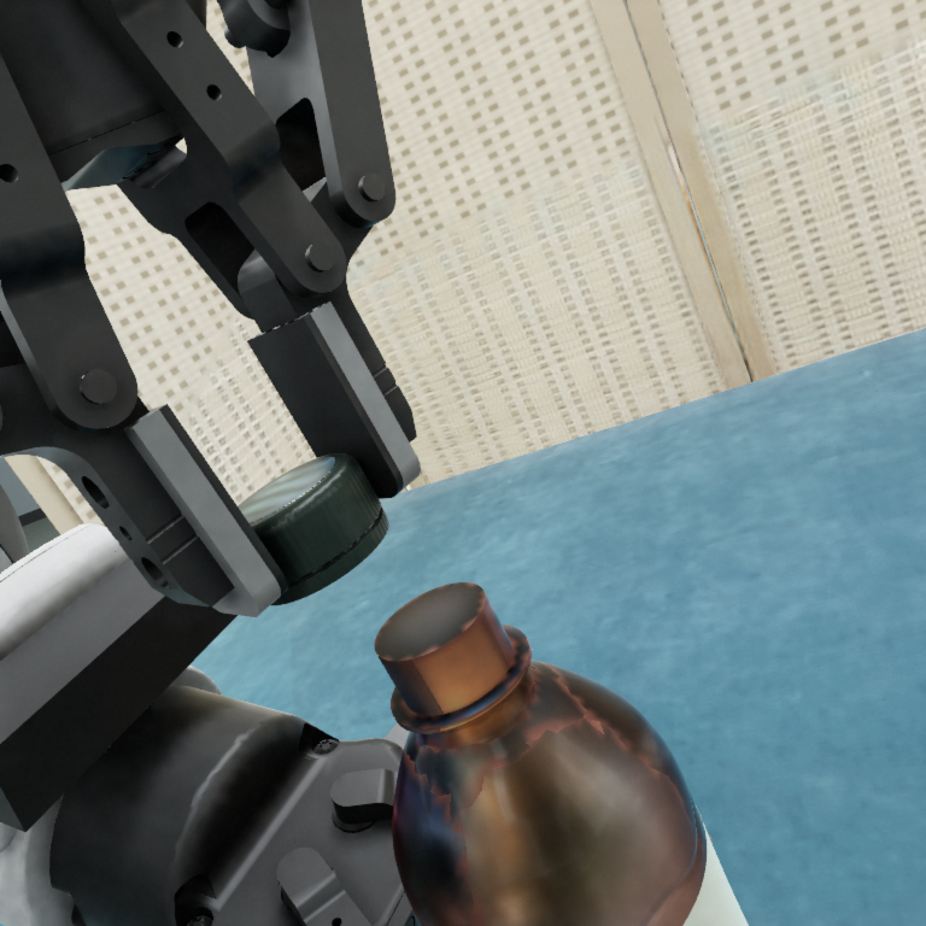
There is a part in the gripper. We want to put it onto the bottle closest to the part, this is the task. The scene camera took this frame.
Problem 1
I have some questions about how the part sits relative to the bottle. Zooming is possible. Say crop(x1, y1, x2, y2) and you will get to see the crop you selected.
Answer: crop(190, 360, 590, 760)
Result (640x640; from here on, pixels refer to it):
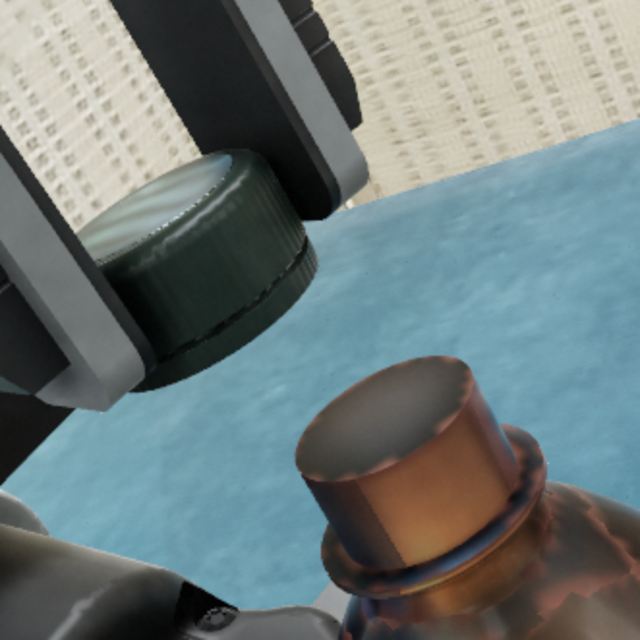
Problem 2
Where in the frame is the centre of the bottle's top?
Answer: [383, 415]
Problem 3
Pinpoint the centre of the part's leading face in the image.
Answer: [215, 318]
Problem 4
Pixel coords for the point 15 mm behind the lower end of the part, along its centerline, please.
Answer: [148, 214]
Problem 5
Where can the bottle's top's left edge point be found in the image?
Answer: [295, 467]
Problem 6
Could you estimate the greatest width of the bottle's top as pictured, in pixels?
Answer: 200 px
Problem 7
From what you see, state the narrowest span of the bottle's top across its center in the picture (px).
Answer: 89 px
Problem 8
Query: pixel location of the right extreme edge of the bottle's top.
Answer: [468, 364]
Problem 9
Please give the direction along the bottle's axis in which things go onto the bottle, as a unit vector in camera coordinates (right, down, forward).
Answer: [0.43, 0.85, 0.31]
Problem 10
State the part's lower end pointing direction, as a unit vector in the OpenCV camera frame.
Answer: [0.46, 0.83, 0.30]
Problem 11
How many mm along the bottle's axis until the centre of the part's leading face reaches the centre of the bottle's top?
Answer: 23.5 mm
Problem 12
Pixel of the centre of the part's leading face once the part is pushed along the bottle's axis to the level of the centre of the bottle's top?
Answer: [305, 472]
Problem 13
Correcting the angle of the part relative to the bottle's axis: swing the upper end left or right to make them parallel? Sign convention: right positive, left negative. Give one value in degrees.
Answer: 2
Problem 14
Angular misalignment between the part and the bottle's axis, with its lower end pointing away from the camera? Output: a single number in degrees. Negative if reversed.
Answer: -1
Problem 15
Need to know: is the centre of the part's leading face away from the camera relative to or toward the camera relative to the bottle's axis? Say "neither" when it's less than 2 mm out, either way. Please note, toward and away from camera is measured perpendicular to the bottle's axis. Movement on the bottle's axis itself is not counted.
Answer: toward
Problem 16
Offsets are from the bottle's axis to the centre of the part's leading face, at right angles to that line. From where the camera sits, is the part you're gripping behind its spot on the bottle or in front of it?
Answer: In front
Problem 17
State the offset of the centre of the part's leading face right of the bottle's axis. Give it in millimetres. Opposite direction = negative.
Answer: -11.8
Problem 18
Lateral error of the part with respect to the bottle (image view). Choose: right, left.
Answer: Left
